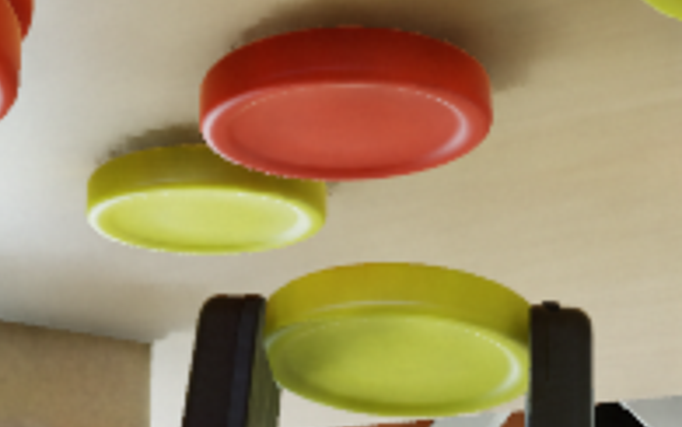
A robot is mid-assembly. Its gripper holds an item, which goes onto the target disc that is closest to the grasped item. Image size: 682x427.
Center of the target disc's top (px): (347, 136)
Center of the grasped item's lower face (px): (401, 323)
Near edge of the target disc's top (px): (342, 75)
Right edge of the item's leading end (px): (543, 330)
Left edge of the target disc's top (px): (200, 140)
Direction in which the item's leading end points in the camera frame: [0.04, -0.88, 0.47]
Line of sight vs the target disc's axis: 69 deg
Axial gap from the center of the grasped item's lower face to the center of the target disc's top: 19.0 mm
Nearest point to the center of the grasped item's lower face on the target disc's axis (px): (352, 306)
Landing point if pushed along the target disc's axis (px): (395, 163)

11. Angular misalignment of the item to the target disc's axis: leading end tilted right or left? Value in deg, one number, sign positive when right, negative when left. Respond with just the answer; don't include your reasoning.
5

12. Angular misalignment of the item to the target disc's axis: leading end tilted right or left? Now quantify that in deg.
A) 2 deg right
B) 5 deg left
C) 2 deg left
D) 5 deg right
D

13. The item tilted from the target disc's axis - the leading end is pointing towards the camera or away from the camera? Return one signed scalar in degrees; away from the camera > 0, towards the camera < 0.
12

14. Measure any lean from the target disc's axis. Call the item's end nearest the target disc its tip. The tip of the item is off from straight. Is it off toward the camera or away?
away

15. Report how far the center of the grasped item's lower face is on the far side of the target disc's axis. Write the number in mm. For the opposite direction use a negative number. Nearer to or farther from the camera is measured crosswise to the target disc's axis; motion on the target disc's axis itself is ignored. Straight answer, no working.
9.2
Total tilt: 13 deg
